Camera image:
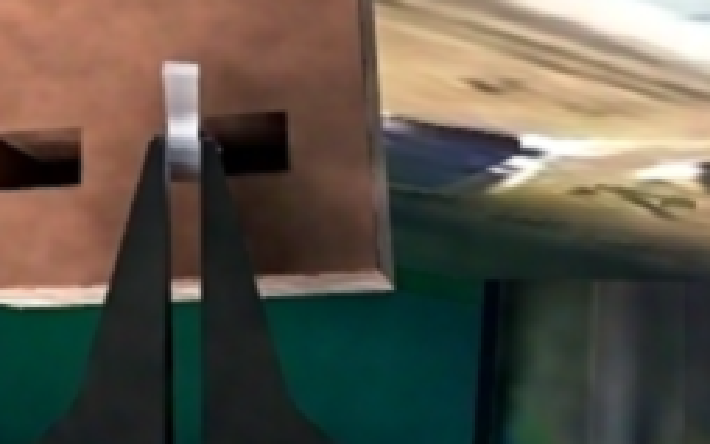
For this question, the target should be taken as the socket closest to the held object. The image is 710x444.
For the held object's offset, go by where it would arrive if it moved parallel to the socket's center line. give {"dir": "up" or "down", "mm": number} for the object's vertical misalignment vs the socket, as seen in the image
{"dir": "down", "mm": 3.6}

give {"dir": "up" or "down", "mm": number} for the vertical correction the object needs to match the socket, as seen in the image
{"dir": "up", "mm": 3.6}

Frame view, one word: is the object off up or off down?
down

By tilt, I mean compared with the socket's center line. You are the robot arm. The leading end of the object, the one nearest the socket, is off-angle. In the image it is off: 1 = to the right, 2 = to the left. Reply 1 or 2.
2

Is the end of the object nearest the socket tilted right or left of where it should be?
left

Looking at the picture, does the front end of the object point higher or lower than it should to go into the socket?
lower

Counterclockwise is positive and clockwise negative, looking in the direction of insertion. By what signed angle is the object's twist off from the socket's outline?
-4.5°

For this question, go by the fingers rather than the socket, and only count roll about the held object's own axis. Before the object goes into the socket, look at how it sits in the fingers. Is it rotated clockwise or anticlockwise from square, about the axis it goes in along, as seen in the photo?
It's rotated clockwise from square.

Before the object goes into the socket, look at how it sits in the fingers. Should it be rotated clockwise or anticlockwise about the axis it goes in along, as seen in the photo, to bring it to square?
It should be rotated anticlockwise.

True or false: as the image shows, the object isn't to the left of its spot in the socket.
False

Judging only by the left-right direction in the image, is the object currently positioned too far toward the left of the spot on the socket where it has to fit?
Yes
